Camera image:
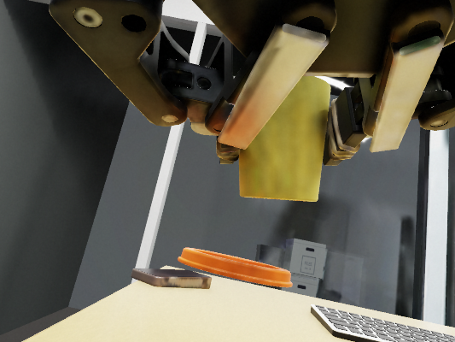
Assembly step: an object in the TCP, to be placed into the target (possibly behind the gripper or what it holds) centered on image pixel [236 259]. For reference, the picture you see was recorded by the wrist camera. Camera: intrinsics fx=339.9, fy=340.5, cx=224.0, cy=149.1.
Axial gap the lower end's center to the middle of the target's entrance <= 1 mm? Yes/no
No
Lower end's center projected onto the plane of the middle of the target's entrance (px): [267, 266]

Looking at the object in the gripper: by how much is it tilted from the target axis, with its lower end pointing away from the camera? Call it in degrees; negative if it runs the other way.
7

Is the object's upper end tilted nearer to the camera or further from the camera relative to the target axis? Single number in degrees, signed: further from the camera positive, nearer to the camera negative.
-7
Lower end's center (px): [277, 199]
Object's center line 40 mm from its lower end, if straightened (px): [290, 120]
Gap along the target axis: 0.0305 m
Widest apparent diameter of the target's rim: 87 px
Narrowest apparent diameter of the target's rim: 4 px
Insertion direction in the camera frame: [-0.20, 0.95, -0.25]

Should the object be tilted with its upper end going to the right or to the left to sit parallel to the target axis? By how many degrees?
Right, 7°
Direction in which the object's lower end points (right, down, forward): [-0.07, 0.99, -0.14]
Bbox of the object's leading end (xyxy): [239, 196, 317, 201]
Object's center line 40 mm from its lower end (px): [281, 116]
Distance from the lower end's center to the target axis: 0.0139 m
